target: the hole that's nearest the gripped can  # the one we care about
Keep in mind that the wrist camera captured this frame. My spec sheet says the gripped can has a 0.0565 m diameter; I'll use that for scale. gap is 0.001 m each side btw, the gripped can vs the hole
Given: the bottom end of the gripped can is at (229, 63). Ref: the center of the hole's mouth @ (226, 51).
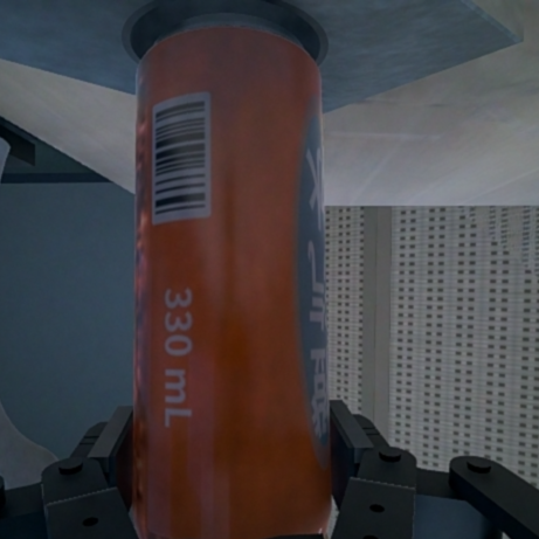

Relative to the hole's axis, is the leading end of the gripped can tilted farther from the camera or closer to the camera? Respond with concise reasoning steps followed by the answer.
If it were straight, the gripped can would be seen about 66° from end-on
It's seen about 59° from end-on
Its back end leans 66 - 59 = 7° closer to the camera, so its leading end points farther from the camera
Final answer: Farther
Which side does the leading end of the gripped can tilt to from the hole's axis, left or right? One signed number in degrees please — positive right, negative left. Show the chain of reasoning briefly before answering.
Leading end at (229, 63)
50 mm back along its center line: (230, 220)
If it were straight, that would be at (228, 224)
The difference has a component of 1.9 px right
At about 3.23 px/mm, that's 1.9 / 3.23 = 0.6 mm
Its back end leans asin(0.6 / 50) = 1° that way, so its leading end points left
Final answer: -1
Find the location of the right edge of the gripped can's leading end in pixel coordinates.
(307, 66)
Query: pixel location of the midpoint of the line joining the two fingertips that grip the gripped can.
(232, 435)
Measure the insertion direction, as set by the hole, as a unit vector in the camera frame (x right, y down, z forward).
[0.01, -1.00, -0.03]
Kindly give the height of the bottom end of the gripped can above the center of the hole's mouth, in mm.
4.0
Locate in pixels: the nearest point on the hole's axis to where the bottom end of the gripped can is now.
(226, 64)
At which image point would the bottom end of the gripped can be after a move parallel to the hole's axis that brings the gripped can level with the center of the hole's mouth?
(229, 50)
